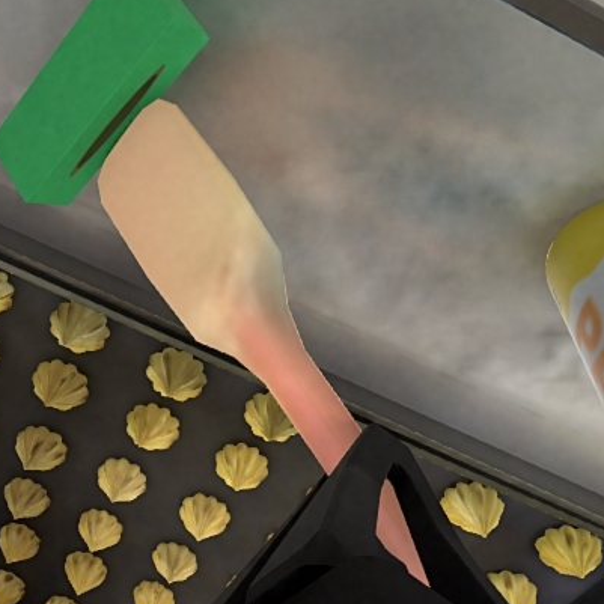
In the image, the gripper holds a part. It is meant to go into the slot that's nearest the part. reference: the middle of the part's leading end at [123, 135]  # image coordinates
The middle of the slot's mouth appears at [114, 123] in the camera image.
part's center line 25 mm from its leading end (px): [153, 179]
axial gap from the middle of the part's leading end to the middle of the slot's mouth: 4 mm
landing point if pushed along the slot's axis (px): [118, 128]
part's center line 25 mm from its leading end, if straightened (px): [156, 184]
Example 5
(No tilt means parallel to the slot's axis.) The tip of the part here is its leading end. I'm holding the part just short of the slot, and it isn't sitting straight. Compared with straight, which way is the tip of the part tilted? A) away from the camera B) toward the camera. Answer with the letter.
A
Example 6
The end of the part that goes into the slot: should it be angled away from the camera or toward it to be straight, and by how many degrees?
Toward the camera, 9.6°
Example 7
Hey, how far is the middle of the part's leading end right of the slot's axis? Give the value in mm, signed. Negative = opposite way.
0
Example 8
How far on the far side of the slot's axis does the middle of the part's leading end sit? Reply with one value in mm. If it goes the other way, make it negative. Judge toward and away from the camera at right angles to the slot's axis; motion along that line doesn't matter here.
4
